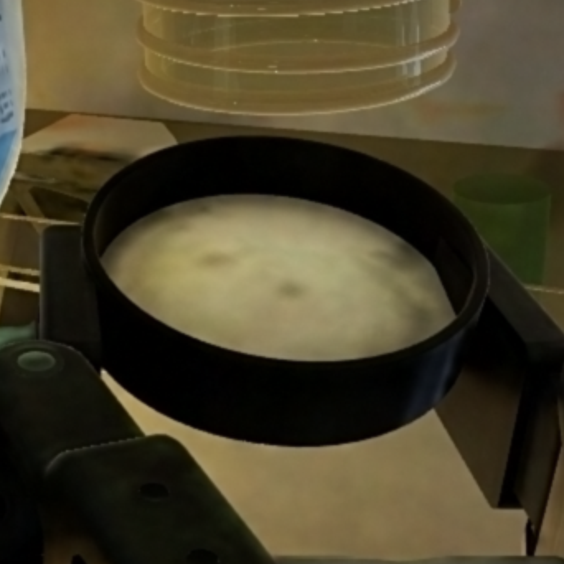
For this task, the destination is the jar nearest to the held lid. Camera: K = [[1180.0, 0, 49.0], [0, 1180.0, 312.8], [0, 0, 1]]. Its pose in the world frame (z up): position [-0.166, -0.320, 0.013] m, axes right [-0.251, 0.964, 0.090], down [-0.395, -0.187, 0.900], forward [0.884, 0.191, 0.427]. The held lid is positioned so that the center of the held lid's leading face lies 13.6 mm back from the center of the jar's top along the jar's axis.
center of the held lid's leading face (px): (283,236)
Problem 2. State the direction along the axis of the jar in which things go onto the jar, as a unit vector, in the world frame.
[0.00, 0.00, -1.00]
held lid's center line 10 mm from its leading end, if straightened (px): (283,306)
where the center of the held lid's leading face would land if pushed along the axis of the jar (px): (282,133)
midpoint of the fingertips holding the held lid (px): (253,283)
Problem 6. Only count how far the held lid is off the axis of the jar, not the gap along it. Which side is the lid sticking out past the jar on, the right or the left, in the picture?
left
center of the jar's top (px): (292,75)
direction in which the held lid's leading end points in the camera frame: [0.03, -0.77, -0.63]
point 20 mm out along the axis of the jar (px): (293,206)
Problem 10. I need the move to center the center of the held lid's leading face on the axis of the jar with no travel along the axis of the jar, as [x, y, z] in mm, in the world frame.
[24.3, 12.7, 0.0]
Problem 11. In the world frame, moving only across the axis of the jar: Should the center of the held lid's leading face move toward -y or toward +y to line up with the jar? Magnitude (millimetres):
+y, 12.7 mm
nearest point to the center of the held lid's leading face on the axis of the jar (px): (292,165)
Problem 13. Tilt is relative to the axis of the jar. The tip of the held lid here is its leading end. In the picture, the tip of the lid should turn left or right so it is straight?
left
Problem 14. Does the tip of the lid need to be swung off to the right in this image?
No.
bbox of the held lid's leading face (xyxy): [82, 133, 489, 368]
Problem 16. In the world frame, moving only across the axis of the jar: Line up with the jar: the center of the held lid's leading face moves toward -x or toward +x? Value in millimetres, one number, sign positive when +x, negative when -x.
+24.3
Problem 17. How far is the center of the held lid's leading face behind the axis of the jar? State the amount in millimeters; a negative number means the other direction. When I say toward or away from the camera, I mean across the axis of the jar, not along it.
-27.3
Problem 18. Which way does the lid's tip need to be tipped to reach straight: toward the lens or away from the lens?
Away from the lens, by 13°.
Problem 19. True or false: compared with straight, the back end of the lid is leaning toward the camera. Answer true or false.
false
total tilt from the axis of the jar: 15 degrees
